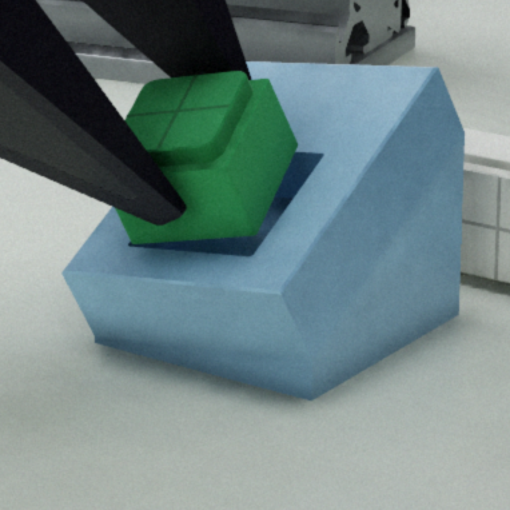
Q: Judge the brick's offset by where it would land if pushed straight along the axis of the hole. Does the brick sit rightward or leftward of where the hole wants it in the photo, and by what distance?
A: Leftward, 2 mm
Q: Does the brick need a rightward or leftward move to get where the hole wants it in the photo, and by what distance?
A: Rightward, 2 mm
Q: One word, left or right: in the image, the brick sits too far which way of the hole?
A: left
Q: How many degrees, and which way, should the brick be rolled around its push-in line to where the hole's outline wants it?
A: 11.4° clockwise.
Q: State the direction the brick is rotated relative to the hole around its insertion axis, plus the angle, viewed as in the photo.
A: counterclockwise, 11.4°
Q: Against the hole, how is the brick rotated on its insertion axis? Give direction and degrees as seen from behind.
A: Anticlockwise 11.4°
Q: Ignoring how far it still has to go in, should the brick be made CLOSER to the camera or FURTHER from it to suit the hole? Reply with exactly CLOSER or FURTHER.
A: CLOSER
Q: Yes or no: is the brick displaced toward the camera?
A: No
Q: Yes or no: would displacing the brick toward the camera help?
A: Yes
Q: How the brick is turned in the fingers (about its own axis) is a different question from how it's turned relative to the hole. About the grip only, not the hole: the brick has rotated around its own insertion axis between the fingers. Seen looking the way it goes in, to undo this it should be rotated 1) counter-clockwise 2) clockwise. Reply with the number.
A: 2
